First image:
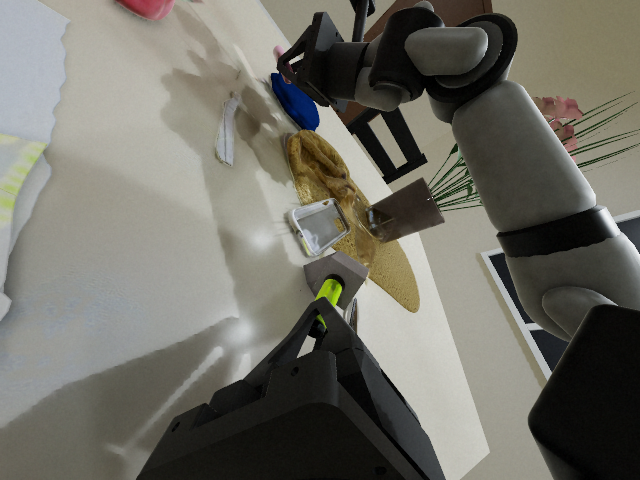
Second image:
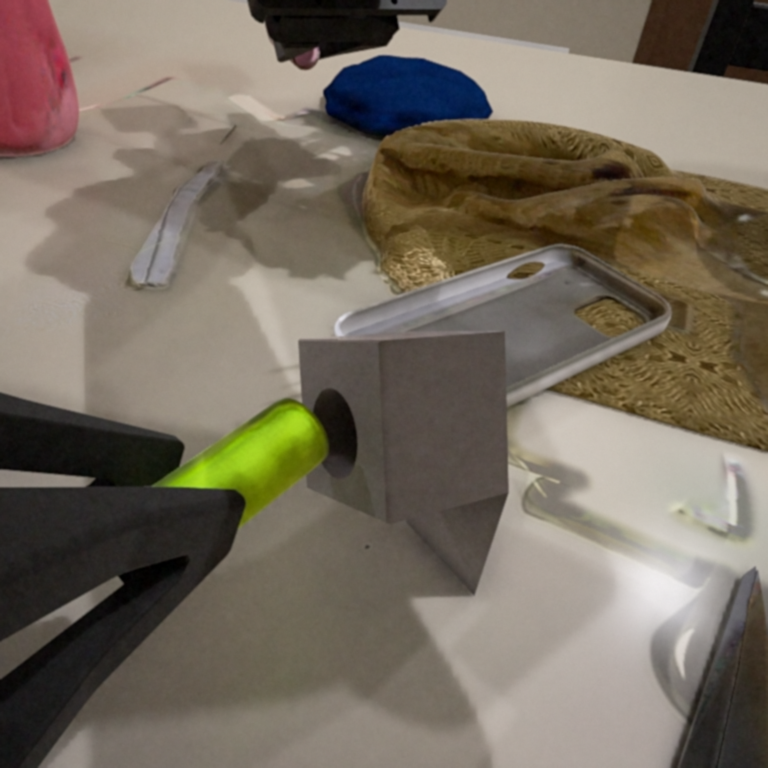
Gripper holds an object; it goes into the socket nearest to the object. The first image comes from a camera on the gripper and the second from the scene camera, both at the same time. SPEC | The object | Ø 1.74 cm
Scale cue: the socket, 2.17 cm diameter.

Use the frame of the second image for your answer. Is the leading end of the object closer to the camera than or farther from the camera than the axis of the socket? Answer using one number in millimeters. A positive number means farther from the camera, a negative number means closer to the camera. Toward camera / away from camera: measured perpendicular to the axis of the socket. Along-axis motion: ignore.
-0.6
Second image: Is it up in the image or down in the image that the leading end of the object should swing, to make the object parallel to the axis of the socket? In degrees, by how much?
Down, 25 degrees
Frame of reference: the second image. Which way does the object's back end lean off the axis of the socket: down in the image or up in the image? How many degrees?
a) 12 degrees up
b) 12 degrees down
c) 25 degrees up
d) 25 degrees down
d
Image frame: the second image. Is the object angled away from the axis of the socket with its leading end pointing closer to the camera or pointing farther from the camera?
Farther
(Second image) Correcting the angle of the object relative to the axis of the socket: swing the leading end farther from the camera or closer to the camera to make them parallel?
Closer
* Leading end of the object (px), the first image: (333, 285)
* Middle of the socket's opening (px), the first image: (333, 284)
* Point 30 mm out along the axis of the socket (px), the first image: (324, 297)
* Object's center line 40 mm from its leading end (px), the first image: (316, 322)
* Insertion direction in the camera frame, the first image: [0.33, -0.12, 0.94]
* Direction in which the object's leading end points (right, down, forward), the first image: [0.38, -0.52, 0.76]
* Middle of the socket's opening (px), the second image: (333, 433)
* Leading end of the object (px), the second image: (305, 427)
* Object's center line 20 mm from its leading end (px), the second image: (236, 478)
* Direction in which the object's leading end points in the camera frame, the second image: [0.66, -0.50, 0.56]
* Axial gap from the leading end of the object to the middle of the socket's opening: 7.4 mm
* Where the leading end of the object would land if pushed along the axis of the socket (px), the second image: (333, 423)
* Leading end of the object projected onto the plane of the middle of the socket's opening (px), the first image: (335, 282)
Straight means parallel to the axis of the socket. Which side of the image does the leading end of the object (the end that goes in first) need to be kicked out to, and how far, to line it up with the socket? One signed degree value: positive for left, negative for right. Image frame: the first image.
5°
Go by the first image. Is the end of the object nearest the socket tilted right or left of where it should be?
right
